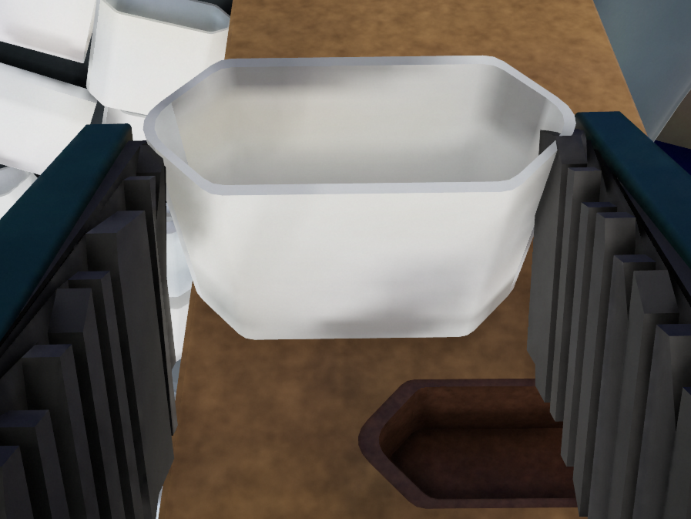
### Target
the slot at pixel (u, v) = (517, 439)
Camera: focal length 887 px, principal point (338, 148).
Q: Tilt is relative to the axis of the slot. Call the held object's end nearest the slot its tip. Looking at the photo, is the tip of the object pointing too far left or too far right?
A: It's pointing too far left.

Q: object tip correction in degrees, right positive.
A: 3

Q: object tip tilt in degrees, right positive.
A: -3

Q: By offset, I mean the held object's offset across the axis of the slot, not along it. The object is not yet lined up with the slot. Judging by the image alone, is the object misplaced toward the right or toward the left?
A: Toward the left

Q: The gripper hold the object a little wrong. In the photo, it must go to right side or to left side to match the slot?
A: Right side

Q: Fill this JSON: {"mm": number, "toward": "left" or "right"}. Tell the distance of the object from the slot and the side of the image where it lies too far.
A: {"mm": 22.6, "toward": "left"}

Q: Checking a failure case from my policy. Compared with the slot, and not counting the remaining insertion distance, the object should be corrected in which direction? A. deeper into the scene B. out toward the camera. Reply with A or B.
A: A

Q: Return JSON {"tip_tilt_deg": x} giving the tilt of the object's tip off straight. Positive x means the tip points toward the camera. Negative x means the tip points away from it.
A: {"tip_tilt_deg": -14}

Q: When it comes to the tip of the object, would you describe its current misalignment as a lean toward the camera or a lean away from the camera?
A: Away

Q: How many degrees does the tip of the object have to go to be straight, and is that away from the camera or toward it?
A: 14°, toward the camera
